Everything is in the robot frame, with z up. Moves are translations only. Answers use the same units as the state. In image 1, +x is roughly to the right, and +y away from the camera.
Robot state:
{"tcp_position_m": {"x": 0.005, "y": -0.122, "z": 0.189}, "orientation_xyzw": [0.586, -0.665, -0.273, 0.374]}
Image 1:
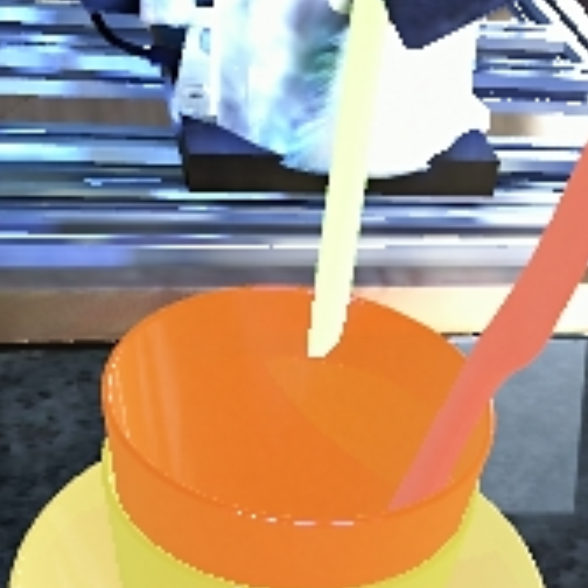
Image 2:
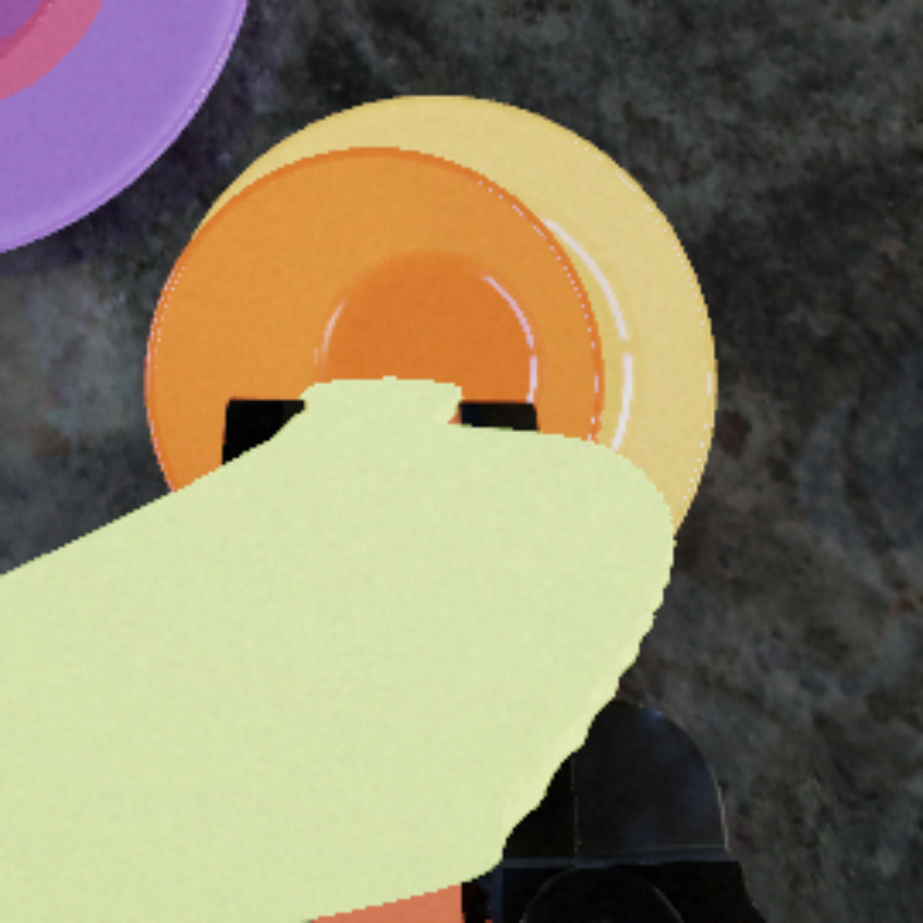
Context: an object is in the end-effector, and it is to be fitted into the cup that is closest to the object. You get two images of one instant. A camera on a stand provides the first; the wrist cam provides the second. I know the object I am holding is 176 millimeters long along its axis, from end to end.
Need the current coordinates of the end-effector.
{"x": 0.005, "y": -0.122, "z": 0.189}

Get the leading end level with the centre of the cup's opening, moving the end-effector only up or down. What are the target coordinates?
{"x": 0.005, "y": -0.122, "z": 0.182}

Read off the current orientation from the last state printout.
[0.586, -0.665, -0.273, 0.374]
